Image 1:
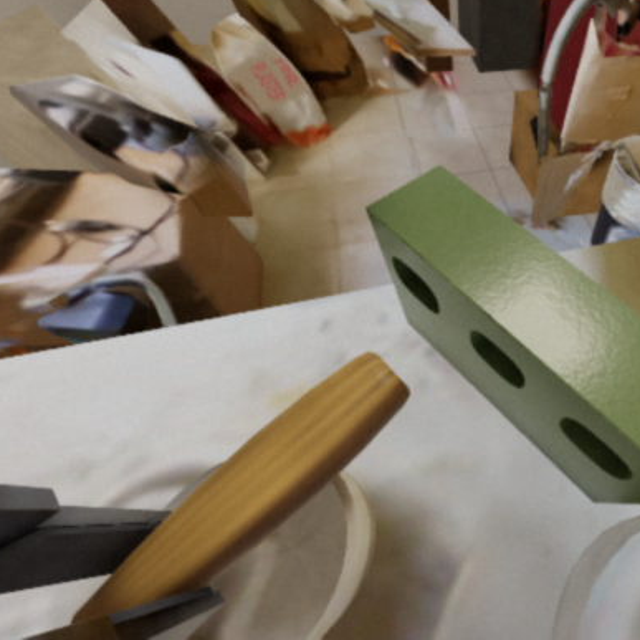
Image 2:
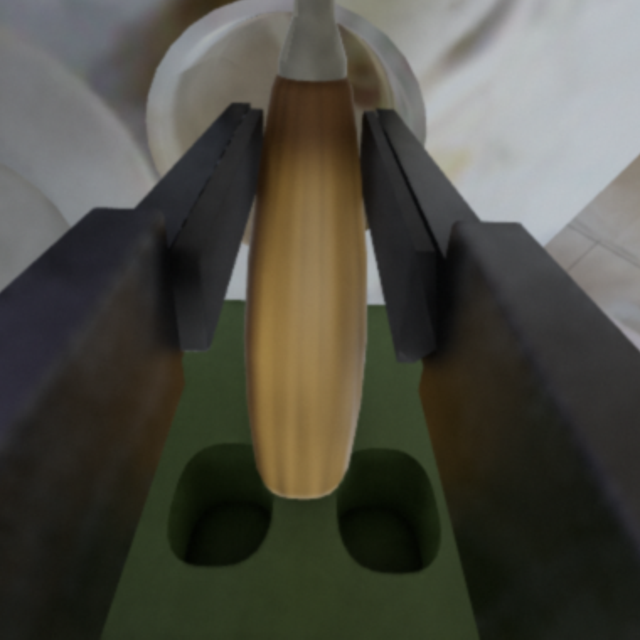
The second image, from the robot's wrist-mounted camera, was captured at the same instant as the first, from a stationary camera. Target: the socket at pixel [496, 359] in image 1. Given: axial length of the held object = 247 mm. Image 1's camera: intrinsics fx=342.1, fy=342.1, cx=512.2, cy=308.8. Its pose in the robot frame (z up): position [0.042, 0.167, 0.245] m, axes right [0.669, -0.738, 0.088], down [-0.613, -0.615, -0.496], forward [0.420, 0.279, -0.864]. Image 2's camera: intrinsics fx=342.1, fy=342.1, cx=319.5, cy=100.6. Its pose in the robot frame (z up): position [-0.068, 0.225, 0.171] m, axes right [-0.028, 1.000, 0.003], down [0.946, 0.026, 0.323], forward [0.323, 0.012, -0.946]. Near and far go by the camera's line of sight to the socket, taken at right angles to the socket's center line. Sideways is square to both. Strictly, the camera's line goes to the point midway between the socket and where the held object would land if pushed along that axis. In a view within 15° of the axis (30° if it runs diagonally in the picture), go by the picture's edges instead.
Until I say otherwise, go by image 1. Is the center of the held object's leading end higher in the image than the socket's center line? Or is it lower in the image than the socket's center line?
Higher
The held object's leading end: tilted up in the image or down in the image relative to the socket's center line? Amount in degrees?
Up, 1°
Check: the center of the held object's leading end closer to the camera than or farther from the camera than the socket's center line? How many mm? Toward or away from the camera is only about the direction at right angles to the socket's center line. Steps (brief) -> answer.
Image 1: leading end at [392, 370], socket at [496, 359]
Image 2: leading end at [302, 453], socket at [223, 497]
Let g be the gap along the axis, d the offset away from image 1's camera, and s the offset downward in image 1
s ≈ -24.8 mm
In image 1 it looks 31.6 mm out along the axis: 0.96 g + 0.29 d + 0.03 s = 31.6
In image 2 it looks 20.9 mm across the axis (right is positive): 0.66 d - 0.75 s = 20.9
Solving: g = 32.6 mm, d = 3.5 mm
Answer: Farther, 3.5 mm
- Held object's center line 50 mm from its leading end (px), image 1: [274, 476]
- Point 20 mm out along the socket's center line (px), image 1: [461, 393]
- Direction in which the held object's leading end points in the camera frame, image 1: [0.68, -0.65, 0.35]
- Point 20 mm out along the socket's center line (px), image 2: [219, 458]
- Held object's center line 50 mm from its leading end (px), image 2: [306, 302]
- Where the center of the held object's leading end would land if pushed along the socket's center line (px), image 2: [301, 520]
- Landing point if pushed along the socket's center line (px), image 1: [455, 318]
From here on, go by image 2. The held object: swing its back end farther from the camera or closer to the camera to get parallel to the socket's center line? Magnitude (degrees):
Closer, 4°
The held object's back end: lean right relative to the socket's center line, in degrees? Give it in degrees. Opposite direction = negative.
1
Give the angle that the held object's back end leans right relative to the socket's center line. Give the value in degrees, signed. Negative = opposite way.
1
